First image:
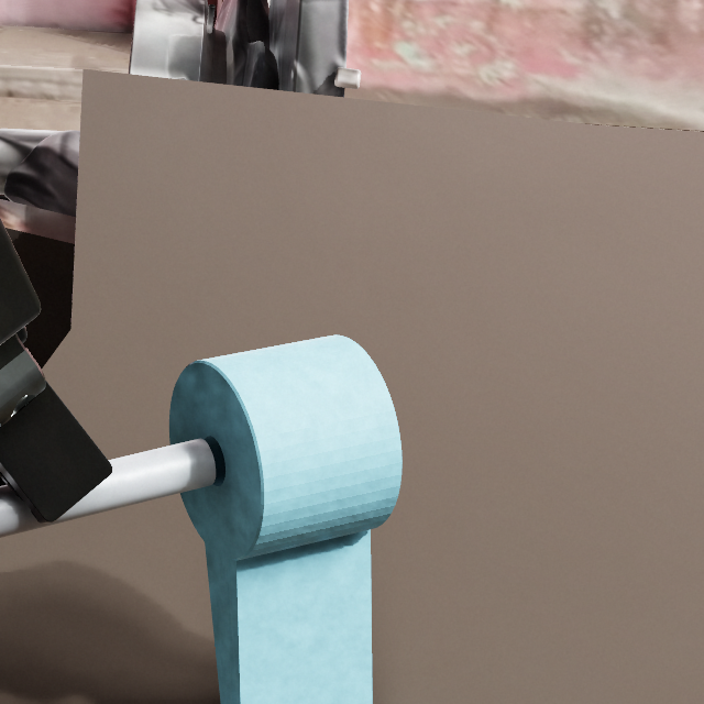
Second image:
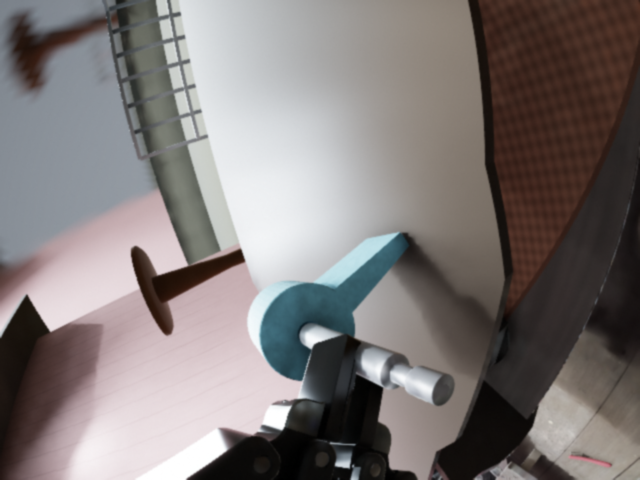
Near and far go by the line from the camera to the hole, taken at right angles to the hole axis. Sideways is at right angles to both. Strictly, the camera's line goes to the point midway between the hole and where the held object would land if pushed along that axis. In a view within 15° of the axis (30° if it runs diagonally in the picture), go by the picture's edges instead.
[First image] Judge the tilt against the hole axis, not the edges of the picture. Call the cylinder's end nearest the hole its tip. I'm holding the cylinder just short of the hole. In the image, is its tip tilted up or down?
Up
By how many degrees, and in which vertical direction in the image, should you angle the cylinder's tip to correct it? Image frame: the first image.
2° down
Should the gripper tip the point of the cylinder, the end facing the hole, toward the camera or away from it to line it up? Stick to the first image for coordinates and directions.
Away from it
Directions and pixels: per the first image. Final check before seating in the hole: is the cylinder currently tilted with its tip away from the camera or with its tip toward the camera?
It is tilted with its tip 4° toward the camera.
